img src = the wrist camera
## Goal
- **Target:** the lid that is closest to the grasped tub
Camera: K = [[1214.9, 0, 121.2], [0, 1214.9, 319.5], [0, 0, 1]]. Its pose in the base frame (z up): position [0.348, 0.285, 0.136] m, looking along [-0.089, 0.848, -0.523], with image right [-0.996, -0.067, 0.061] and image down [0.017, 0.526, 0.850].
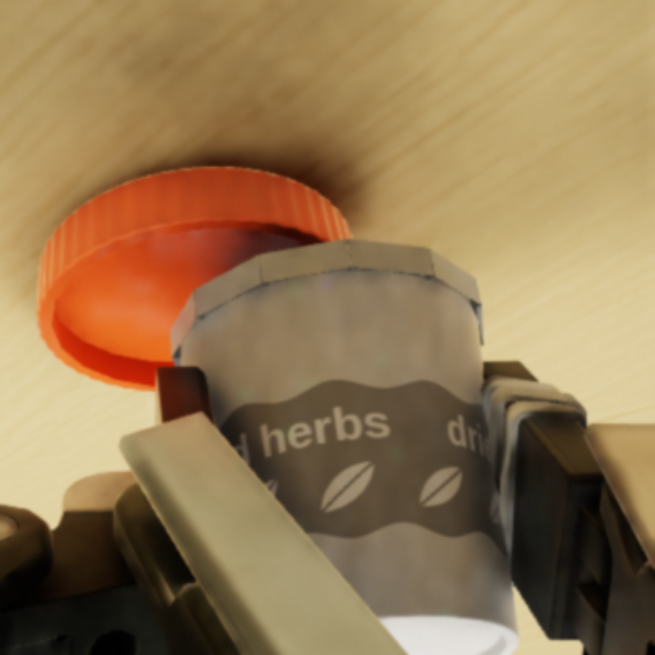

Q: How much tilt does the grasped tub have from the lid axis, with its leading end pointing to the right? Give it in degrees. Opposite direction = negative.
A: 1
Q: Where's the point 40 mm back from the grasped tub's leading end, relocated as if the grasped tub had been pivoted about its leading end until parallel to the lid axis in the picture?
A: (369, 585)
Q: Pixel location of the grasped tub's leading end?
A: (323, 324)
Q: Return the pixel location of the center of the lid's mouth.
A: (201, 315)
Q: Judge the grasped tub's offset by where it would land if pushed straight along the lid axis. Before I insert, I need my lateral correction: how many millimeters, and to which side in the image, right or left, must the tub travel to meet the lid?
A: 18.2 mm, left
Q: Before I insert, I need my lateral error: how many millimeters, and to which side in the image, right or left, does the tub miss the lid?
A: 18.2 mm, right
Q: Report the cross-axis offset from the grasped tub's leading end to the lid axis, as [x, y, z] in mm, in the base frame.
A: [16.3, 10.2, 0.0]
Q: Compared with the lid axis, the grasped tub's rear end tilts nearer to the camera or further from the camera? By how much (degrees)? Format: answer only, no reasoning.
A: Further, 1°
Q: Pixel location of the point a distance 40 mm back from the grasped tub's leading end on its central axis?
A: (362, 587)
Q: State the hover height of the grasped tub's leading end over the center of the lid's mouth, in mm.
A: 8.3 mm
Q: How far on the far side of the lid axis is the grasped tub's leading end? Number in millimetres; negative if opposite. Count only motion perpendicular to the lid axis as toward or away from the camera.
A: -6.1
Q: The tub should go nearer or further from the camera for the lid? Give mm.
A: Further, 6.1 mm.
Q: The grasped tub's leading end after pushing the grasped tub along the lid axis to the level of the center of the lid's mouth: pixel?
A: (315, 278)
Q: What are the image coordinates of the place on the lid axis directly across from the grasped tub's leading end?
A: (206, 361)
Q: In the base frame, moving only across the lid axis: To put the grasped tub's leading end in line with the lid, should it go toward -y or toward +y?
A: +y
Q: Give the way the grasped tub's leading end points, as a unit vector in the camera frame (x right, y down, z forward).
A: [-0.04, -0.86, 0.50]
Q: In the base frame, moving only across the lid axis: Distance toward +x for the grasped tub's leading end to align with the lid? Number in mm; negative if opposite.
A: 16.3
